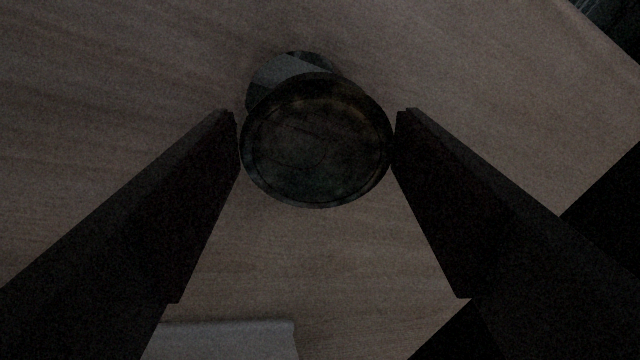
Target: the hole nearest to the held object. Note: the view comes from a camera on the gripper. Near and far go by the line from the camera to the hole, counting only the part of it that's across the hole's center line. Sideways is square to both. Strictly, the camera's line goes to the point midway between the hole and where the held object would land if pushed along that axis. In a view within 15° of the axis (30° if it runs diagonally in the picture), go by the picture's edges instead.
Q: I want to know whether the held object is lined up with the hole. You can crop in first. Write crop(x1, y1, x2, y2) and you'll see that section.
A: crop(200, 0, 470, 270)
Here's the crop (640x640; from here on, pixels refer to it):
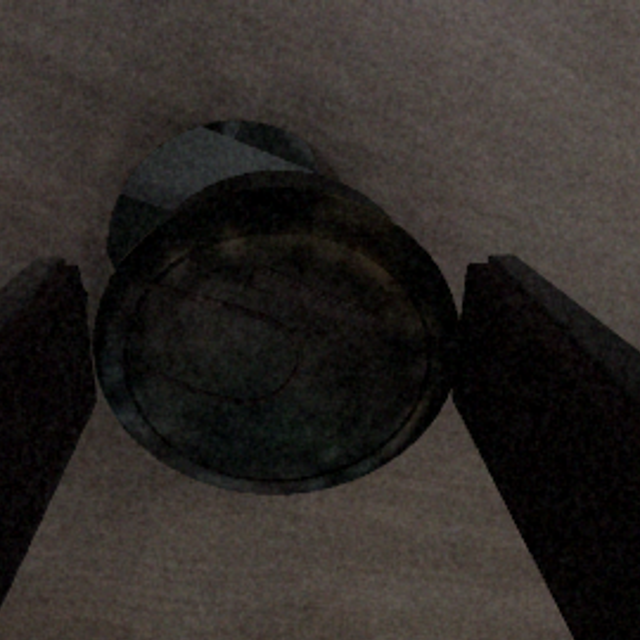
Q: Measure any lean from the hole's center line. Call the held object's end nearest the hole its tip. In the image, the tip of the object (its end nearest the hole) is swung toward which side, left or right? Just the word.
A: right
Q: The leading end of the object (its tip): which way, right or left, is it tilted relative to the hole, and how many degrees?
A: Right, 14.0°
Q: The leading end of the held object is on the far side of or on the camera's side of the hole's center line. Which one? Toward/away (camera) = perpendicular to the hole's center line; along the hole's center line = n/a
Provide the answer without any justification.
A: camera's side
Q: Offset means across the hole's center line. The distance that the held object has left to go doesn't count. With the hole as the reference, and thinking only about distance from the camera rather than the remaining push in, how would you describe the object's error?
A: Closer to the camera than the target
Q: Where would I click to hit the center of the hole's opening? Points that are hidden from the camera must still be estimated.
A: (234, 251)
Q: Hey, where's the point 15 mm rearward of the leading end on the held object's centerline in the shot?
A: (280, 368)
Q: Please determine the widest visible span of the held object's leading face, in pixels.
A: 287 px
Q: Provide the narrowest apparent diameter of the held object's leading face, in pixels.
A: 250 px
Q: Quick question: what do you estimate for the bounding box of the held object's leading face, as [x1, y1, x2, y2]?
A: [134, 168, 420, 419]
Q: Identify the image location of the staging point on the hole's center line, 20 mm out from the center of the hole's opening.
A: (262, 303)
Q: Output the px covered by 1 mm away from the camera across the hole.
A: 5.1
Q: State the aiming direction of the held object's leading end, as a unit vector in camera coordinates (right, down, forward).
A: [-0.02, -0.64, 0.77]
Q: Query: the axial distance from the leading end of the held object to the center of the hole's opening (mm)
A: 27.5 mm
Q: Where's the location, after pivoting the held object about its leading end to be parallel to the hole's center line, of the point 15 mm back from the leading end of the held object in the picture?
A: (308, 363)
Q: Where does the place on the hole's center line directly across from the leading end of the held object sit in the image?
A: (275, 326)
